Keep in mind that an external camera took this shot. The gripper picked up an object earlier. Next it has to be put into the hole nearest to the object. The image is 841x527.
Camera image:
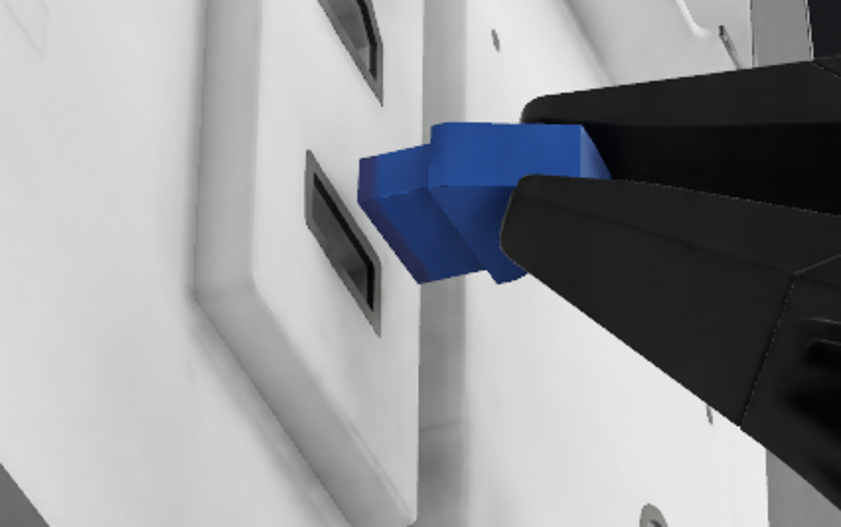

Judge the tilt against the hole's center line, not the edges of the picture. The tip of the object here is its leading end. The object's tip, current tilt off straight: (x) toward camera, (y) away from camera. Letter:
y
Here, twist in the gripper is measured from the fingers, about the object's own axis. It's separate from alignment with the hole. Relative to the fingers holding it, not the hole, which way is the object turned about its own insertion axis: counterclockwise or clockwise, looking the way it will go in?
Counterclockwise
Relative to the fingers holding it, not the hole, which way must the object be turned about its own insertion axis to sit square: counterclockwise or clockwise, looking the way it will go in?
Clockwise
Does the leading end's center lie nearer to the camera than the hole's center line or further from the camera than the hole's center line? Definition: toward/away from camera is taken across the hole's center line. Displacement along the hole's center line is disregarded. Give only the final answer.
Further
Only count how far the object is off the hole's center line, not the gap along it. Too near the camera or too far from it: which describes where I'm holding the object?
Too far from it.
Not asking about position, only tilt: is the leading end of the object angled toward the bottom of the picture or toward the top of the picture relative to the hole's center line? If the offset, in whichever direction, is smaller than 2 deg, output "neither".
neither
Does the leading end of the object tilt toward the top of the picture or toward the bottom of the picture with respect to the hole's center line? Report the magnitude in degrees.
Up, 1 deg
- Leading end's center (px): (388, 222)
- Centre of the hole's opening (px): (343, 242)
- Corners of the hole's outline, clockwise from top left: (312, 169), (374, 265), (373, 314), (311, 218)
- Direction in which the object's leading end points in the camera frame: [-0.93, 0.19, 0.30]
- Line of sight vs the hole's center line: 72 deg
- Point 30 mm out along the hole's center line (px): (580, 185)
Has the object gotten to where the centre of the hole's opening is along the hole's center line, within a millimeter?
No
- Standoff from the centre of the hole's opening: 5.0 mm
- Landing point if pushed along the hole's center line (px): (350, 231)
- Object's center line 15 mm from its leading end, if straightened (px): (506, 193)
